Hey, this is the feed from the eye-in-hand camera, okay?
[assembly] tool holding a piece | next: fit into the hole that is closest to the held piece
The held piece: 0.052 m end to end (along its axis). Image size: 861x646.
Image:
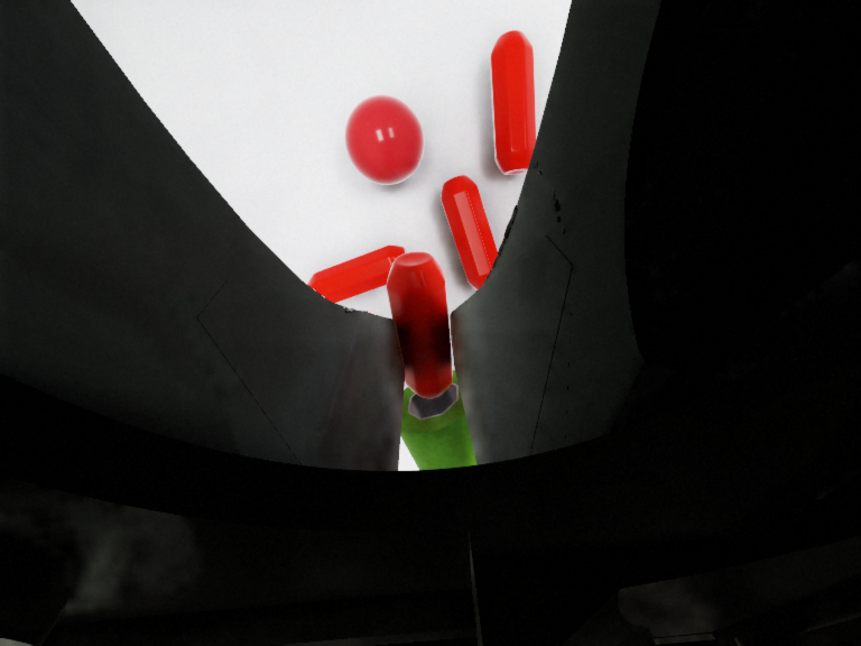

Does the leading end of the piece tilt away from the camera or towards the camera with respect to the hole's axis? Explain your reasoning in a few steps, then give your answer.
If it were straight, the piece would be seen about 56° from end-on
It's seen about 44° from end-on
Its rear end leans 56 - 44 = 12° towards the camera, so its leading end points away from the camera
=> away
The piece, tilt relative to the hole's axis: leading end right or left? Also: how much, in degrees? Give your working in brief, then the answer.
Leading end at (430, 387)
50 mm back along its center line: (414, 265)
If it were straight, that would be at (374, 265)
The difference has a component of 34.8 px right
At about 3.34 px/mm, that's 34.8 / 3.34 = 10.4 mm
Its rear end leans asin(10.4 / 50) = 12° that way, so its leading end points left
=> left, 12°
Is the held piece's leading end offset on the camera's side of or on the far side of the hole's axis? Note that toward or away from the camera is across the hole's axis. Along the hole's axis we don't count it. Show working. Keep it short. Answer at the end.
Leading end at (430, 387), hole at (433, 398)
Gap along the axis ≈ 2.2 mm
Pushed straight in, it lands at (432, 392)
Its miss has a component of 5.6 px away from the camera
Scale that way ≈ 1.6 px/mm
Offset = 5.6 / 1.6 = 3.5 mm
=> far side
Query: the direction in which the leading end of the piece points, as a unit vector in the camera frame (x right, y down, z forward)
[0.10, 0.82, 0.57]
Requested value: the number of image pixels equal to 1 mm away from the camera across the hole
1.6
